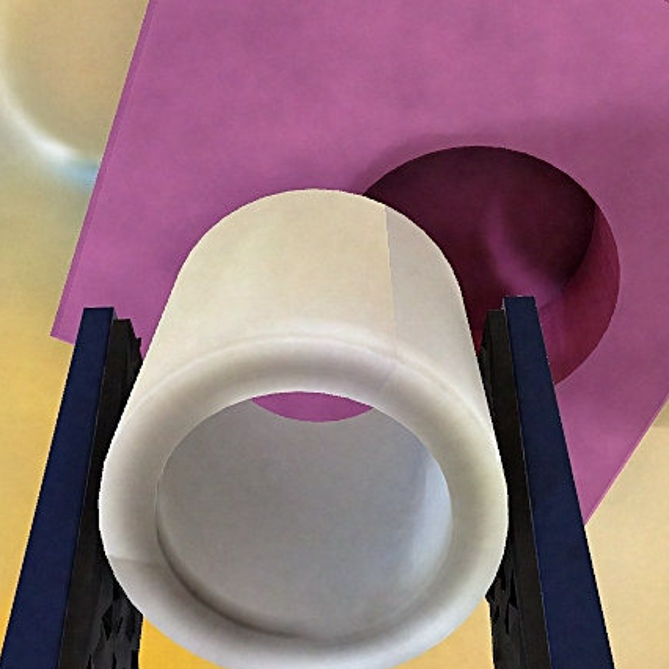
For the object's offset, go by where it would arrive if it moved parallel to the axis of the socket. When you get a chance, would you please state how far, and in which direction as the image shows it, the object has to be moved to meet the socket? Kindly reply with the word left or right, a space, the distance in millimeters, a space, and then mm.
right 23 mm
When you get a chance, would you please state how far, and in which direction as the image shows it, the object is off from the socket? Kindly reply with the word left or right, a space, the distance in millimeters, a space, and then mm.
left 23 mm
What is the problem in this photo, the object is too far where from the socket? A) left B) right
A
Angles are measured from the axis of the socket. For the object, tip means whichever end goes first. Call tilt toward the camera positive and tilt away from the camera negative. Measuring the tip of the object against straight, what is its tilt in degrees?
-3°
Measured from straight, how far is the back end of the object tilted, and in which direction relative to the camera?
3°, toward the camera
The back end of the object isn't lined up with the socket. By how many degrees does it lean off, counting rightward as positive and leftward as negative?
+4°
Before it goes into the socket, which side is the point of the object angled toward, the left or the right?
It's angled toward the left.
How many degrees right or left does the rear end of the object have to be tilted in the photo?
4° left.
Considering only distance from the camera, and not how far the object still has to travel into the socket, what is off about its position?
It is too close to the camera
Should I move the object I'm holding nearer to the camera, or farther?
I should move it farther.
